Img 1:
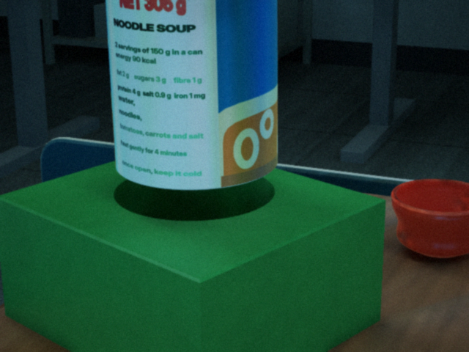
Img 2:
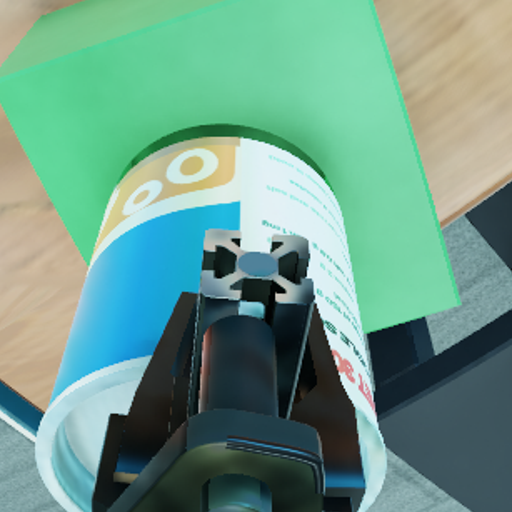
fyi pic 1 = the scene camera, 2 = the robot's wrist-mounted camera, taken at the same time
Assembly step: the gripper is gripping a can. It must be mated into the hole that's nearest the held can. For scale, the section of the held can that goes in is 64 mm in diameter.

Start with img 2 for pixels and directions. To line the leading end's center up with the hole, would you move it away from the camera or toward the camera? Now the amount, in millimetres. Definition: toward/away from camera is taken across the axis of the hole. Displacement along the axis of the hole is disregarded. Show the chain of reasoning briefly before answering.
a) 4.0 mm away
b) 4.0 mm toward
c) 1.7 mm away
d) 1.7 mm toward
Img 2: leading end at [223, 241], hole at [223, 225]
Img 1: leading end at [196, 162], hole at [194, 191]
Let g be the gap along the axis, d the offset away from img 2's camera, and s the offset to the right in img 2
s ≈ 0.2 mm
In img 2 it looks 4.3 mm out along the axis: 0.57 g + 0.82 d = 4.3
In img 1 it looks 11.2 mm out along the axis: 0.94 g + 0.32 d - 0.11 s = 11.2
Solving: g = 13.3 mm, d = -4.0 mm
=> a
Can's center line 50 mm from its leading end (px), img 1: [192, 37]
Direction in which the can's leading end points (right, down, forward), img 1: [0.02, 0.94, 0.33]
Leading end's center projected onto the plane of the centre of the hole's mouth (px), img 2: [225, 213]
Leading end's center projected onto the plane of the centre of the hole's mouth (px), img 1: [197, 194]
